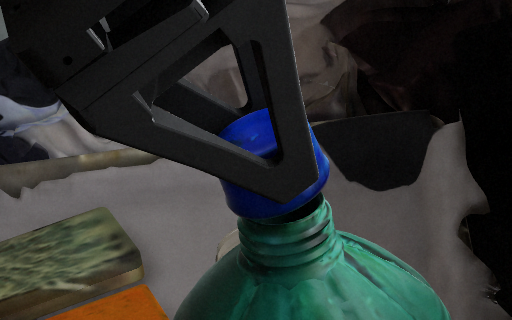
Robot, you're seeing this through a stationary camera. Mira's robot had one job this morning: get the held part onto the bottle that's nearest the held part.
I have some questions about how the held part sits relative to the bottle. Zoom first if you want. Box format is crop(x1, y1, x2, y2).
crop(190, 100, 350, 260)
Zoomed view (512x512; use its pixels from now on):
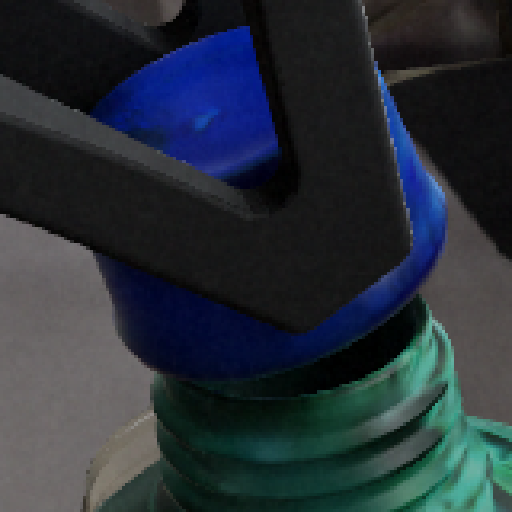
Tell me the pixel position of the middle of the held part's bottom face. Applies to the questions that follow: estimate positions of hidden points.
(285,276)
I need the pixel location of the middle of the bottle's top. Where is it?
(294,329)
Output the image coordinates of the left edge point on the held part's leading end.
(121,333)
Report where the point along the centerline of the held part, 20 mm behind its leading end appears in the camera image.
(215,112)
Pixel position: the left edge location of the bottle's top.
(158,351)
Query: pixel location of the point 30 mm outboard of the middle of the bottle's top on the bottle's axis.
(252,65)
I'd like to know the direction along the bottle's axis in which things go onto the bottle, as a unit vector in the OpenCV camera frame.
[0.14, 0.86, 0.49]
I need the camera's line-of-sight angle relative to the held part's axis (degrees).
59 deg
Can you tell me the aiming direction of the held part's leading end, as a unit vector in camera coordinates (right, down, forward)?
[0.35, 0.80, 0.49]
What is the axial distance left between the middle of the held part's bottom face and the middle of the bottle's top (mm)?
6.0 mm
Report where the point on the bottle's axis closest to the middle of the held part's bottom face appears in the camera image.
(286,277)
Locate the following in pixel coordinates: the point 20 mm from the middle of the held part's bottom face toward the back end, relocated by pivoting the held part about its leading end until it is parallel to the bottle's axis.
(257,99)
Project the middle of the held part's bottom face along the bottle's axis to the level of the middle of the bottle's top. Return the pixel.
(293,327)
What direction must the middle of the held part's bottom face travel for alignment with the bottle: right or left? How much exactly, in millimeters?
Right, 0.1 mm
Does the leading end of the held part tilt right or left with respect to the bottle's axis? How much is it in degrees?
Right, 12 deg
